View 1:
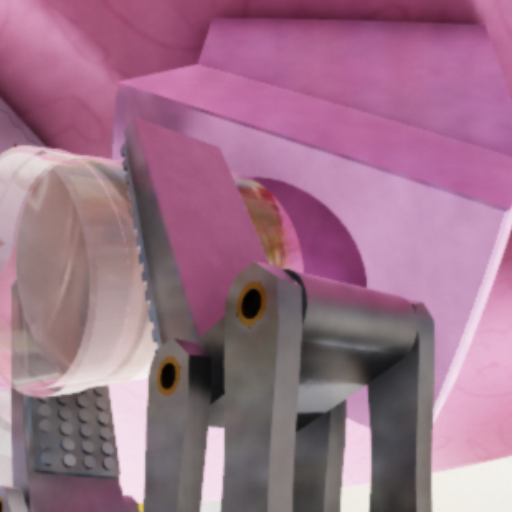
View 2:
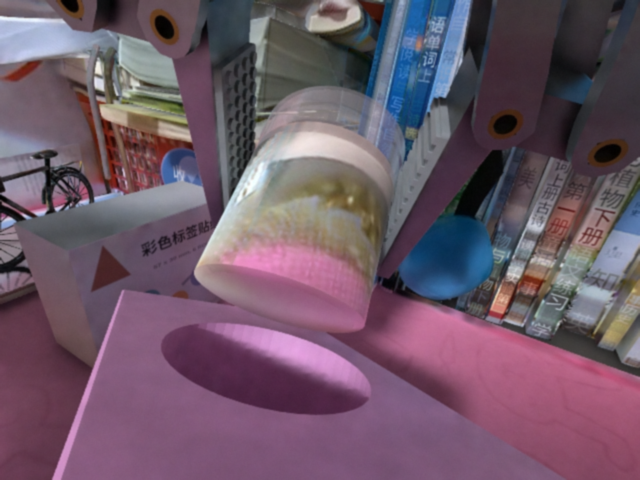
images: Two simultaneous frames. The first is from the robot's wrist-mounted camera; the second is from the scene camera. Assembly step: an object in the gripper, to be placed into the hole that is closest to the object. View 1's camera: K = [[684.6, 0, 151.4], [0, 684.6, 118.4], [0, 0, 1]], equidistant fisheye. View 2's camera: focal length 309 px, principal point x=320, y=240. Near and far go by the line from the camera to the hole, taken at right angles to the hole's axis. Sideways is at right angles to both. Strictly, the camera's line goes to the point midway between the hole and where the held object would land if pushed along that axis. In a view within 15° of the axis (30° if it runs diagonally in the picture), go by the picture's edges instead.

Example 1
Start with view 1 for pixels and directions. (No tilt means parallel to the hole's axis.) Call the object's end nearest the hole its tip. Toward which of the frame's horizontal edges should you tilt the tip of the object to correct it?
Toward the top edge
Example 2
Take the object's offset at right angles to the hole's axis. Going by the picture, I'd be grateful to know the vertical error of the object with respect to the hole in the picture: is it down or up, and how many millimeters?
Up, 8 mm
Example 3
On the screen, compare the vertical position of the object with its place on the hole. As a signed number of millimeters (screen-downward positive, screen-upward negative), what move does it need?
+8 mm
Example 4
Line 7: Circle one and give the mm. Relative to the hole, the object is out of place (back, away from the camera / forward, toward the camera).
Back, away from the camera, 3 mm
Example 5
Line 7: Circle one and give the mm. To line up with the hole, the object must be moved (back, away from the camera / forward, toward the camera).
Forward, toward the camera, 3 mm
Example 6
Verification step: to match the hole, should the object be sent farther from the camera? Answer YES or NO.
NO
